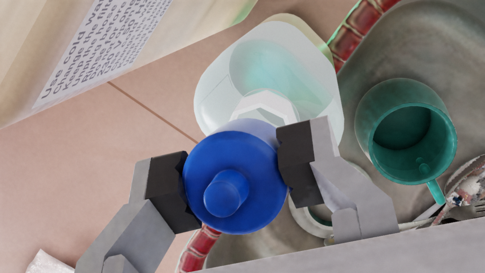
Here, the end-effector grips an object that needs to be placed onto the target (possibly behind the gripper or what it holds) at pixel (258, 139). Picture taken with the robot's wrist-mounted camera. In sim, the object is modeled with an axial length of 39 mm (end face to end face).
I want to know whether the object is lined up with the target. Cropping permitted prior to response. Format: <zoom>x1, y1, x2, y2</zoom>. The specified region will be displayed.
<zoom>150, 83, 340, 273</zoom>
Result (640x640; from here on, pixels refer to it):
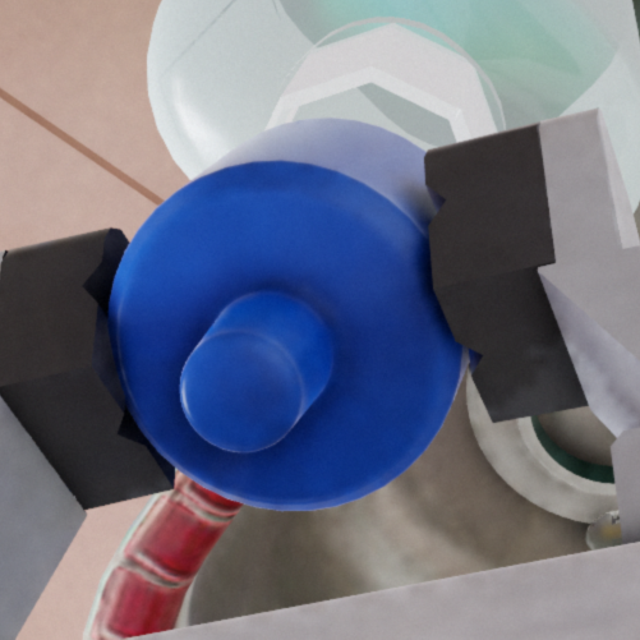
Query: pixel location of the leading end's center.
(333, 272)
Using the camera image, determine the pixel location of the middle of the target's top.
(366, 190)
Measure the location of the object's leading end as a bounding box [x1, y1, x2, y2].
[181, 117, 489, 423]
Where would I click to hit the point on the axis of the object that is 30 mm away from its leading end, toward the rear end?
(261, 364)
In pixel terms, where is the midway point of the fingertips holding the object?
(295, 224)
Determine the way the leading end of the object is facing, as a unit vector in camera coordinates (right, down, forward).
[0.19, -0.19, 0.96]
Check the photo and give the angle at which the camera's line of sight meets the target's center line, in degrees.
17 degrees
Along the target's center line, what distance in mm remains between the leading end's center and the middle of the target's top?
6.6 mm
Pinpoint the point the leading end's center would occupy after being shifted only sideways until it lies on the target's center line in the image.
(358, 209)
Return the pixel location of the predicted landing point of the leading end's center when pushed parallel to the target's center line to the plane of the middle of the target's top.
(341, 250)
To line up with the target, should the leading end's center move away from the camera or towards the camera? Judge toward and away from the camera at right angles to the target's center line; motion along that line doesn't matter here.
towards
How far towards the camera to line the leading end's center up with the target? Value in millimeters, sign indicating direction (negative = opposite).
6.4
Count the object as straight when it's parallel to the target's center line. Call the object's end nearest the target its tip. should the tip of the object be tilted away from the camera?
no
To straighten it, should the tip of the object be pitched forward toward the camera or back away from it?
The tip should be pitched forward toward the camera.
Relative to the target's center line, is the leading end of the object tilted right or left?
right
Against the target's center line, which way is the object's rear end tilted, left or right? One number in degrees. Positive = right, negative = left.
-5
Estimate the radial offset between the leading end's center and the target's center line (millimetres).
6.5 mm
